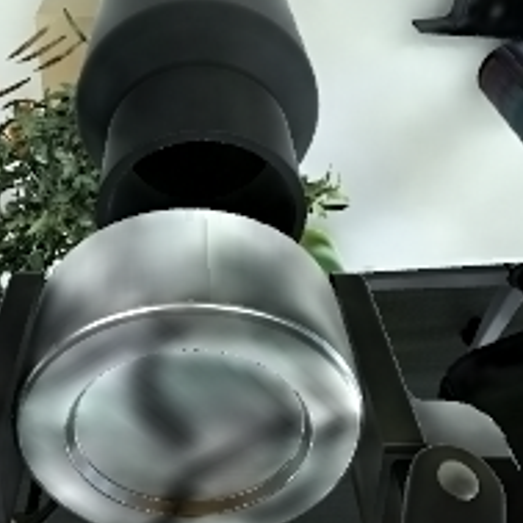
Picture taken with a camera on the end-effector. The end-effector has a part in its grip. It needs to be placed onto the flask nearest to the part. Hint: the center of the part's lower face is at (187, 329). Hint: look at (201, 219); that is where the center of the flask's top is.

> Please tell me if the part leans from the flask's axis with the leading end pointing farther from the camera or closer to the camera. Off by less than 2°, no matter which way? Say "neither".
Farther
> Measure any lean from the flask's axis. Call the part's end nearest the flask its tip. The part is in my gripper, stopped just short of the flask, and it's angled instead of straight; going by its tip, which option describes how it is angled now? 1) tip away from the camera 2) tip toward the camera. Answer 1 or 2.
1
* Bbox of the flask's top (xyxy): [95, 130, 308, 294]
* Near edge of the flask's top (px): (200, 129)
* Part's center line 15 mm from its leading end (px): (188, 398)
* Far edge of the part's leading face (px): (191, 431)
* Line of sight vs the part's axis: 46°
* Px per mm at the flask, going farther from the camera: 3.3
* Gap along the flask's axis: 31.2 mm
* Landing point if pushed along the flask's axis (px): (187, 219)
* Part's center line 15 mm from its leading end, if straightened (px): (188, 401)
